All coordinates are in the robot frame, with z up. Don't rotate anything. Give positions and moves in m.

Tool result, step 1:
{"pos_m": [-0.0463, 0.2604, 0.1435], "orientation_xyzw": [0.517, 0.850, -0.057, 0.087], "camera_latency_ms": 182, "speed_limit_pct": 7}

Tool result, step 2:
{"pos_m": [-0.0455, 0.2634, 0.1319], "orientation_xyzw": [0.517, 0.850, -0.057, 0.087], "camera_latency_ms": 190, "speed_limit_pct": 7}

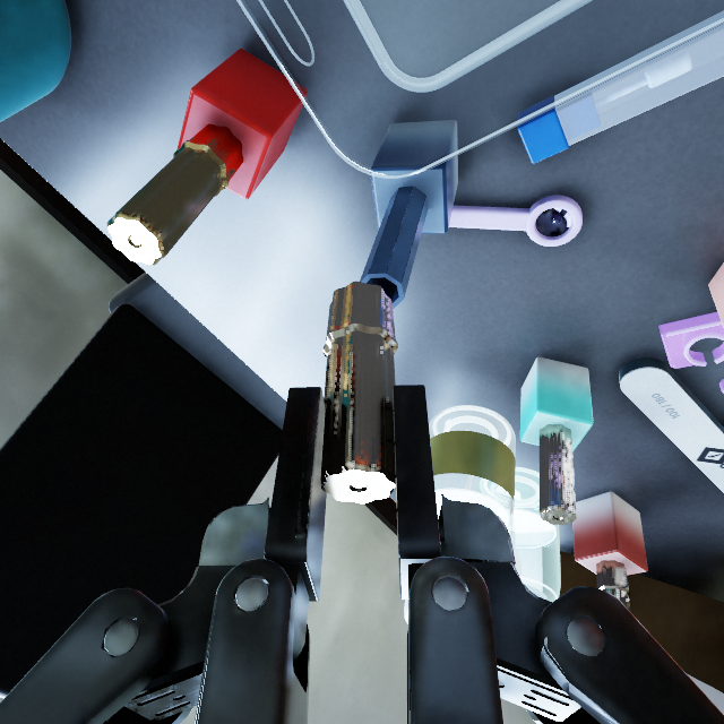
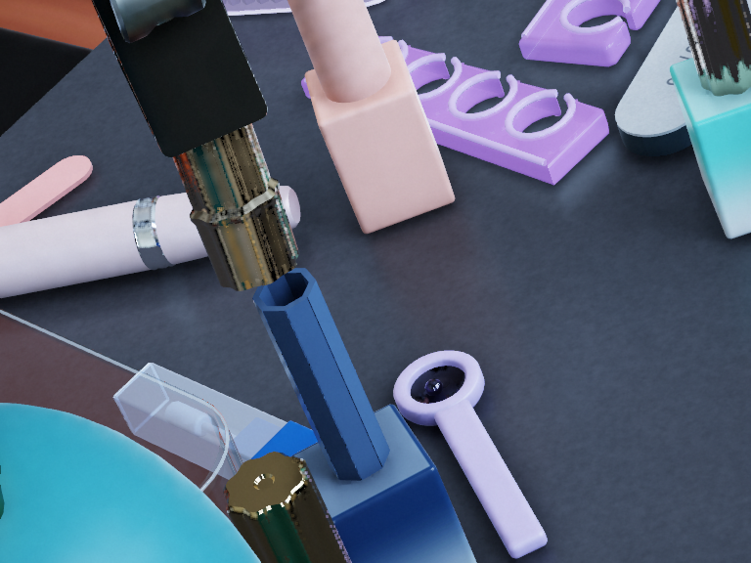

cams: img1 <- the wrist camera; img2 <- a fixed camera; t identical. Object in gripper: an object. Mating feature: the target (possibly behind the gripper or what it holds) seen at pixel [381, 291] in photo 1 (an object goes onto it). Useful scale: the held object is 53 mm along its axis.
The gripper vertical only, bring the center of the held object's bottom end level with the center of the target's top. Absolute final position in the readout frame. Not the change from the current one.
[-0.0455, 0.2634, 0.1222]
